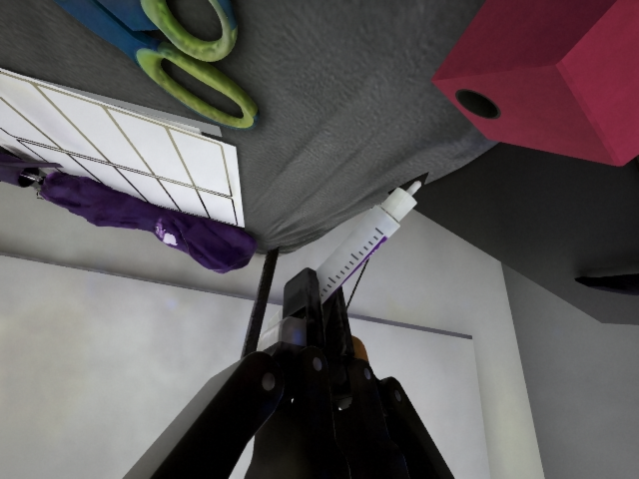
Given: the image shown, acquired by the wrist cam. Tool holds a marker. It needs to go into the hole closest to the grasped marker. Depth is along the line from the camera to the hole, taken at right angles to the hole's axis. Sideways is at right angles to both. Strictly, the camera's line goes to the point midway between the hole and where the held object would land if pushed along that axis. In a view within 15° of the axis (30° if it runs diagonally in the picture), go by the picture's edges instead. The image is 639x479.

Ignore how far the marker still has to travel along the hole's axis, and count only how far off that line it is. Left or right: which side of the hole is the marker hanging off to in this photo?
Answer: right
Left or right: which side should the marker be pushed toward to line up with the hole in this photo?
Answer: left
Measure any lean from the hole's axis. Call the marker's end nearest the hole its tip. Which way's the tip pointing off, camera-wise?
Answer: Away from the camera.
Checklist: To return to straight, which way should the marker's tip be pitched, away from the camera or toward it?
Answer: The tip should be pitched 14° toward the camera.
